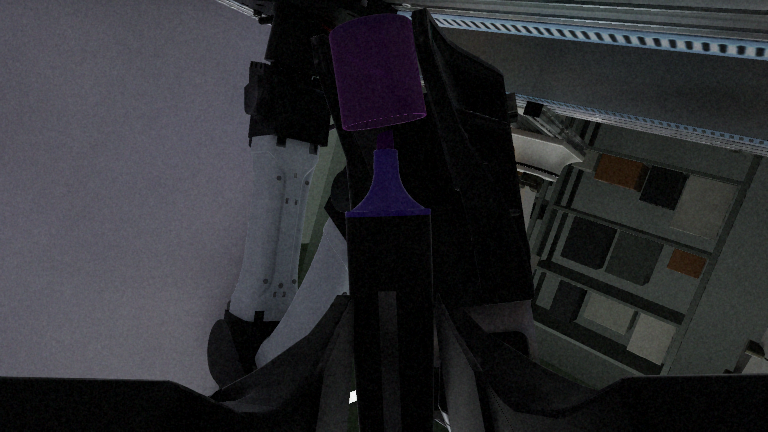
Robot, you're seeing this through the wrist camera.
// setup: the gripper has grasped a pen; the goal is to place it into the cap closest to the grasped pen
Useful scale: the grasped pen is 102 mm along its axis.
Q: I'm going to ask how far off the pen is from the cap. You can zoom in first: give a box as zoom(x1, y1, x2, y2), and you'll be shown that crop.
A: zoom(310, 70, 450, 210)
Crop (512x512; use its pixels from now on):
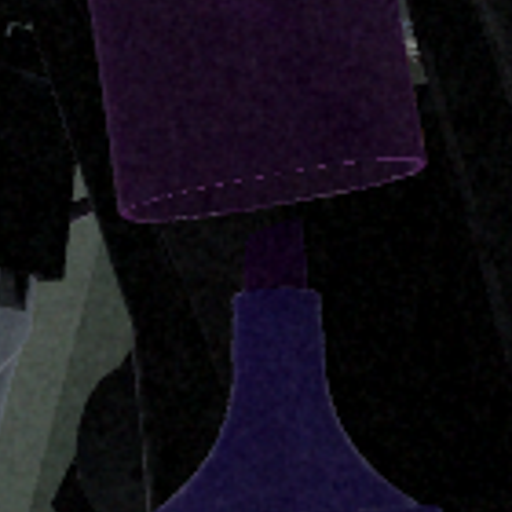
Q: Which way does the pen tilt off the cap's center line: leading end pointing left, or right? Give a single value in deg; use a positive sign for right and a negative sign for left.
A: 7
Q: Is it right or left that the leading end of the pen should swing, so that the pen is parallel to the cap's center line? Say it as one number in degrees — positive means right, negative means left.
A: -7
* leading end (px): (274, 218)
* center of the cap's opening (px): (273, 190)
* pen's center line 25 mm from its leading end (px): (285, 502)
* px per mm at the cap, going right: 11.5
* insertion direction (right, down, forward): [-0.16, -0.99, -0.04]
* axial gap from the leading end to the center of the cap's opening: 2.1 mm
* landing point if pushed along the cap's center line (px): (270, 194)
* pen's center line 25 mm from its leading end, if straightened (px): (319, 498)
